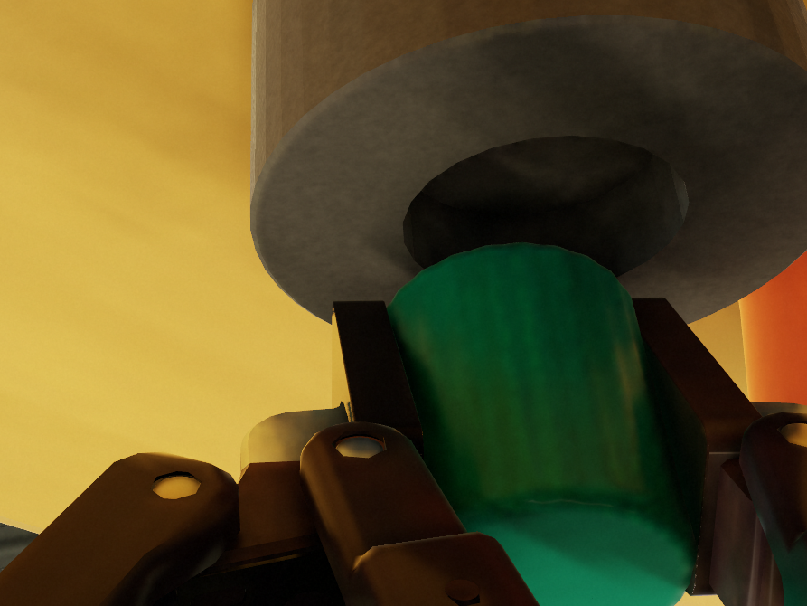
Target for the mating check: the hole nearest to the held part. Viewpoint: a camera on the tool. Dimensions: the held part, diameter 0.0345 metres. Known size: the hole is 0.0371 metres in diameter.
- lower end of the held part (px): [503, 329]
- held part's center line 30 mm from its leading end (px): [538, 521]
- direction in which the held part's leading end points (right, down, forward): [-0.01, -0.65, 0.76]
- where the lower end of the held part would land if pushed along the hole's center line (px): [496, 267]
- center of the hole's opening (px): [543, 223]

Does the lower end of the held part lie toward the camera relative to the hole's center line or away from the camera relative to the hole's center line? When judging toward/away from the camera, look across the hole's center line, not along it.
away

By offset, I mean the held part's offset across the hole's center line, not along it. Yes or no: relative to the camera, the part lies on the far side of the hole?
Yes
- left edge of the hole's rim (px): [403, 241]
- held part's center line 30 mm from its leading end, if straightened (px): [532, 548]

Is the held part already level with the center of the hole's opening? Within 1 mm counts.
no
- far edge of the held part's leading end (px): [518, 408]

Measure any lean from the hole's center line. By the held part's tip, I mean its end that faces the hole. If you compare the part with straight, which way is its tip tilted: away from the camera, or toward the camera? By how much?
Away from the camera, 13 degrees

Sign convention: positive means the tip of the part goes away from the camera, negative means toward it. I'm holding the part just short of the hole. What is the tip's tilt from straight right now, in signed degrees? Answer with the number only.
13
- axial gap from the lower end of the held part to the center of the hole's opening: 9.7 mm
